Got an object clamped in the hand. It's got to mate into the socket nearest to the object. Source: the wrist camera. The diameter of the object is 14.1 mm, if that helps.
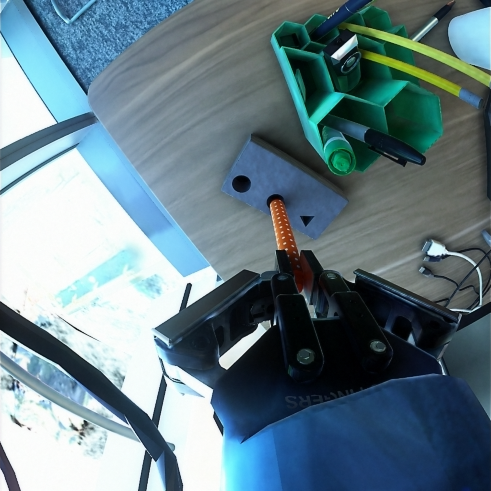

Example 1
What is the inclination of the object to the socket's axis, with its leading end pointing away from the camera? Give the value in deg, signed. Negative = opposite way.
1.2
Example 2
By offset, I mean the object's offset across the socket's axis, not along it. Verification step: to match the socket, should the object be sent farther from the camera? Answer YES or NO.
NO
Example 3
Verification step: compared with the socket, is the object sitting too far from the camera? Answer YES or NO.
YES
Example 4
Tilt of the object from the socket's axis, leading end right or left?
Left
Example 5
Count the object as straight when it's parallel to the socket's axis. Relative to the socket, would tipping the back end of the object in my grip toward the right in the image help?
No
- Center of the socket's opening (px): (275, 202)
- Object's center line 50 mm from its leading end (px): (283, 231)
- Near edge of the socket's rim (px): (274, 194)
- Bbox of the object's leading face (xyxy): [269, 198, 283, 211]
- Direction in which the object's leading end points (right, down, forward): [-0.01, -0.58, 0.82]
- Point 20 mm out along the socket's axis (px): (277, 212)
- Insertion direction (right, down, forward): [0.04, -0.60, 0.80]
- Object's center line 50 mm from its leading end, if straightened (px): (280, 233)
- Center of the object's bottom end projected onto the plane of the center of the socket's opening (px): (276, 204)
